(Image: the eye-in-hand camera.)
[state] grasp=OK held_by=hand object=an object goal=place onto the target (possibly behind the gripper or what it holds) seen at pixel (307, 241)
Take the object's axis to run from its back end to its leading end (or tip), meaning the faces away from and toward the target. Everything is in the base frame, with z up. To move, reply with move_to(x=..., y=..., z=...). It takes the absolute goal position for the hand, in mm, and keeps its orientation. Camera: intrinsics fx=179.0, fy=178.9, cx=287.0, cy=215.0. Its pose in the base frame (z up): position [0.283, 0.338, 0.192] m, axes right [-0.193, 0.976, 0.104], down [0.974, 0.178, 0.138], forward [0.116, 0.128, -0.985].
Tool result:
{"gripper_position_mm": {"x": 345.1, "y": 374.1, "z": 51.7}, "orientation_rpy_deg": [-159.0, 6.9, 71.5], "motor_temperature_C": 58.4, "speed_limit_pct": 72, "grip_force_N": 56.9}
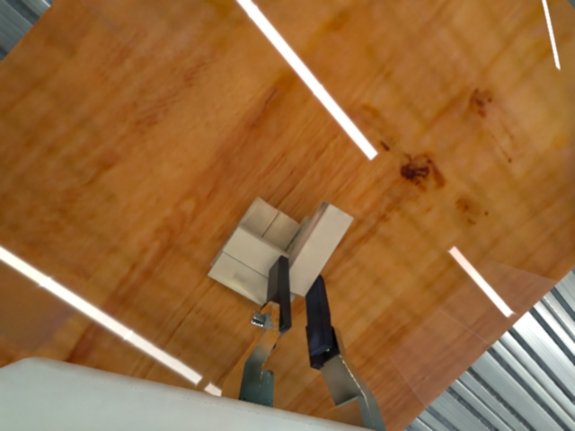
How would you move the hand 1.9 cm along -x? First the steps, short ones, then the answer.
Now at {"x": 345.1, "y": 374.1, "z": 51.7}
Move by {"x": -19.0, "y": 0.0, "z": 0.0}
x: 345.1 - 19.0 = 326.1
y: 374.1 + 0.0 = 374.1
z: 51.7 + 0.0 = 51.7
So: move_to(x=326.1, y=374.1, z=51.7)
